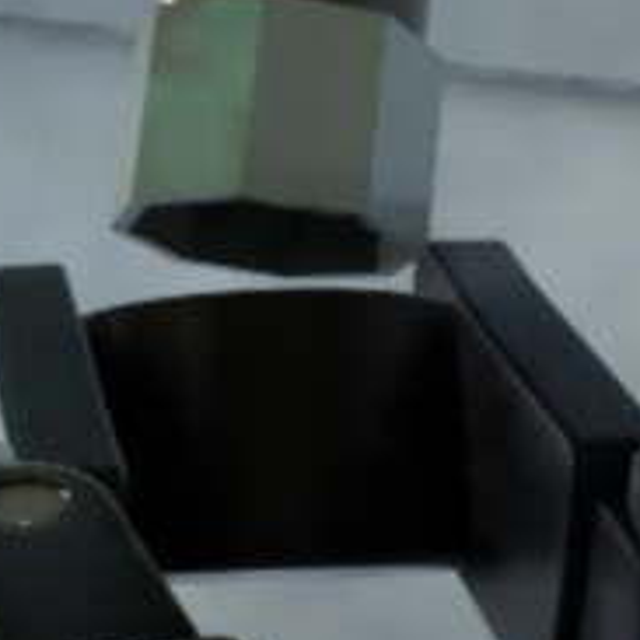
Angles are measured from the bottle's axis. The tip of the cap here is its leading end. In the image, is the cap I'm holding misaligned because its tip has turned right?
No
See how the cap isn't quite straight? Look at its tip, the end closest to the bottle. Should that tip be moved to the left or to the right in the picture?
Right
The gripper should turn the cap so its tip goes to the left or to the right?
So the tip goes to the right.
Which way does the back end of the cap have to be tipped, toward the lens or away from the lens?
Toward the lens
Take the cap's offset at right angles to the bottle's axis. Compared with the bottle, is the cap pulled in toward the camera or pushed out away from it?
Pulled in
